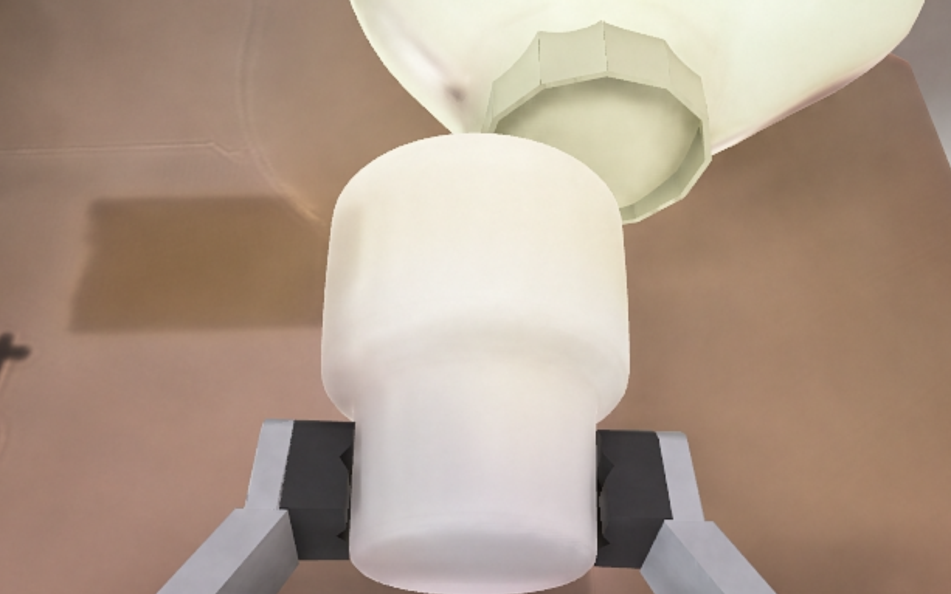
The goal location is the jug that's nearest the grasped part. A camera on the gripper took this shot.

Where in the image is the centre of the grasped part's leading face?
[477, 230]
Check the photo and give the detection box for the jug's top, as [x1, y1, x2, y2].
[477, 71, 712, 230]
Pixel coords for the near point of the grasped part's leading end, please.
[463, 128]
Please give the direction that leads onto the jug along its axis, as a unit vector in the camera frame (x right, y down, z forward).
[0.01, -0.84, 0.54]
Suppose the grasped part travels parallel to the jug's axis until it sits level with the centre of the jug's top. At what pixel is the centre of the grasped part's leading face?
[478, 149]
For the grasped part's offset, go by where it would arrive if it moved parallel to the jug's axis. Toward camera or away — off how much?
5.3 mm toward the camera.
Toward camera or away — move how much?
5.3 mm away from the camera.
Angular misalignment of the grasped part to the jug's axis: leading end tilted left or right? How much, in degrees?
0°
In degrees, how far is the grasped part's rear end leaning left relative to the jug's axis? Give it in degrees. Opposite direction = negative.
0
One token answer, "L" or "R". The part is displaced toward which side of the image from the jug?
L
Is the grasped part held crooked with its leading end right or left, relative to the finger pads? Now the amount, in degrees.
0°
